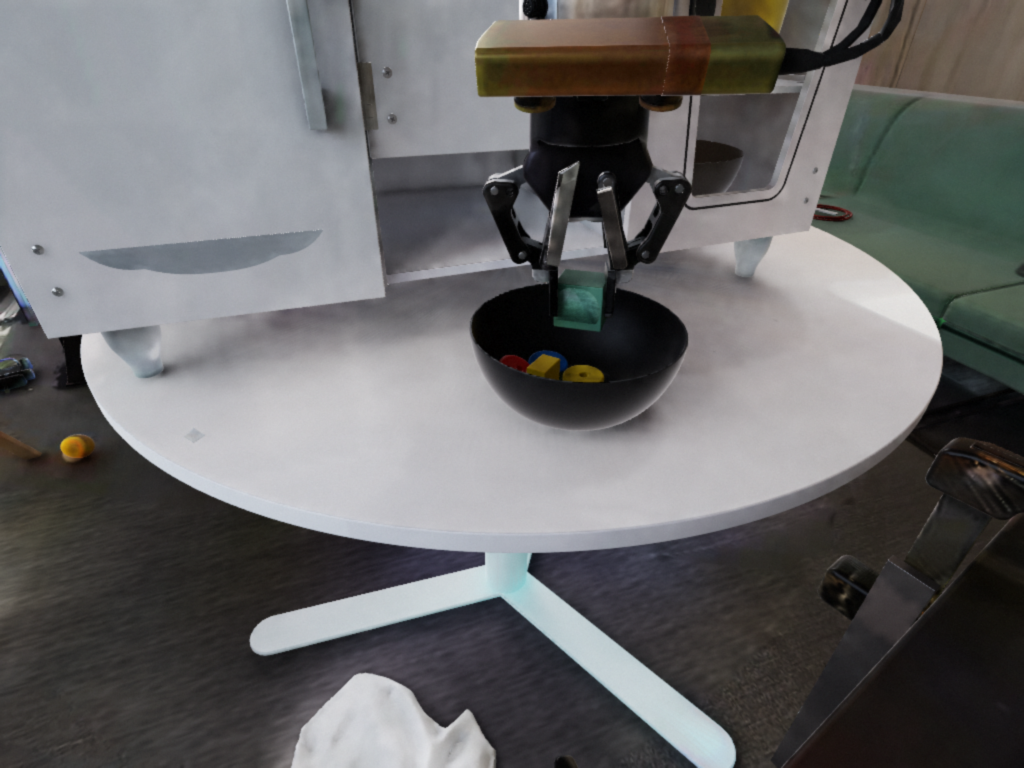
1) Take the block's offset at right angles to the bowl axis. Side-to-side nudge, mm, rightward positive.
-2.8 mm

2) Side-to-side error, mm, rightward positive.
2.8 mm

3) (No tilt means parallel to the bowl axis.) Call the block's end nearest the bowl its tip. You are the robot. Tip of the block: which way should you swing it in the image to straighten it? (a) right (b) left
b

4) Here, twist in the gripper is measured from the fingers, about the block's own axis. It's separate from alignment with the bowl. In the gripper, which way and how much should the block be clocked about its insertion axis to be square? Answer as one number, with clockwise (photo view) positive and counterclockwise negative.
-14°

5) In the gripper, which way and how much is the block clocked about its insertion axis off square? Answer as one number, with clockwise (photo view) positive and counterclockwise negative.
14°

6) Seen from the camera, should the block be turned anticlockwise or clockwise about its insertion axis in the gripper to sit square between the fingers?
Anticlockwise
